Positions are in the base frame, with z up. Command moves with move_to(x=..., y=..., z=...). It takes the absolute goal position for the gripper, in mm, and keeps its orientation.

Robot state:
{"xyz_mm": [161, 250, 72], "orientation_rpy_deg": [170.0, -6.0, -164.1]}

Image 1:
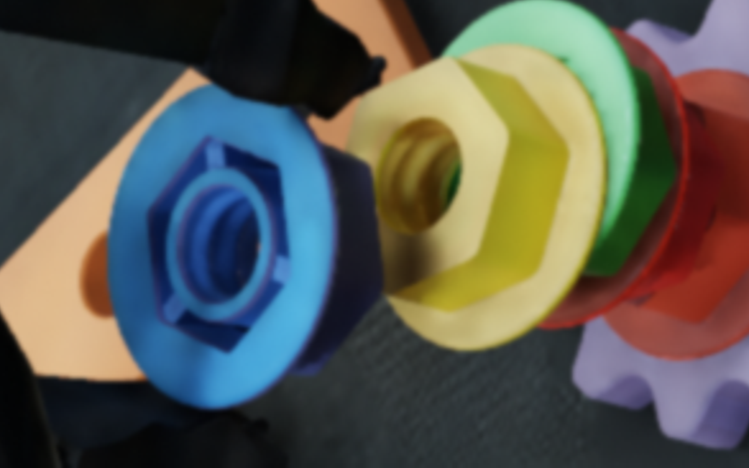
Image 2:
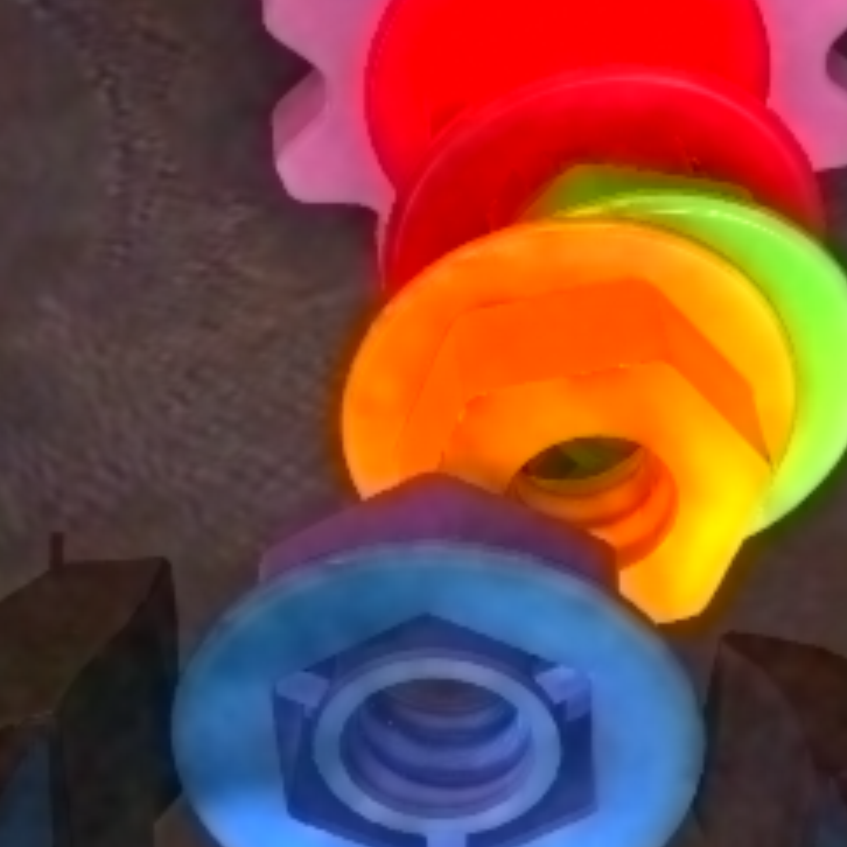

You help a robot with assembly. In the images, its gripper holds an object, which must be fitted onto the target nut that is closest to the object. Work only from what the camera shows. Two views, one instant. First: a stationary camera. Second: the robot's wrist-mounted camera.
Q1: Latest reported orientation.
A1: [170.0, -6.0, -164.1]

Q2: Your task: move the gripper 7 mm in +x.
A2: move_to(x=168, y=250, z=72)

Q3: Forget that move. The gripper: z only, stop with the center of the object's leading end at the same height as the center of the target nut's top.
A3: move_to(x=161, y=250, z=60)
